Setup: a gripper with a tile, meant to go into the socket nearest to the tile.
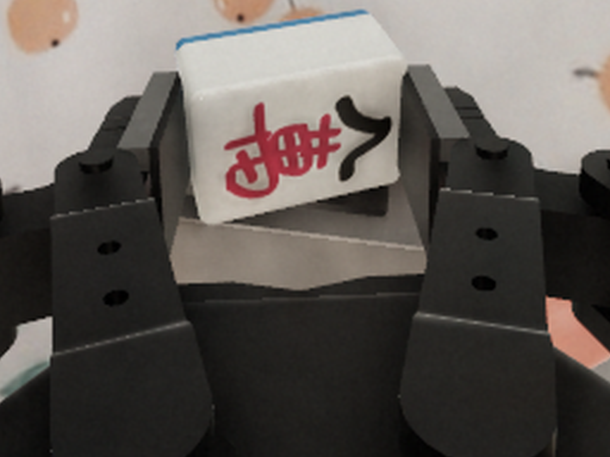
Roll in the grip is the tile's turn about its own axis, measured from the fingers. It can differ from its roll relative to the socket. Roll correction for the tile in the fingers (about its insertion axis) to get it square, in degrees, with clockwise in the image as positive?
15°

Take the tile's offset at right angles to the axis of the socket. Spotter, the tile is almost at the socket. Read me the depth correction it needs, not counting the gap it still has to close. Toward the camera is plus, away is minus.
-2.7 mm

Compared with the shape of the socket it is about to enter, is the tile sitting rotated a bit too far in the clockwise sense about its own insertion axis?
No

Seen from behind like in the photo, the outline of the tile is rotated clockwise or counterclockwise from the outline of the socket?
counterclockwise

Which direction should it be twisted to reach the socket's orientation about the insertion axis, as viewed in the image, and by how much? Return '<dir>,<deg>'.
clockwise,26
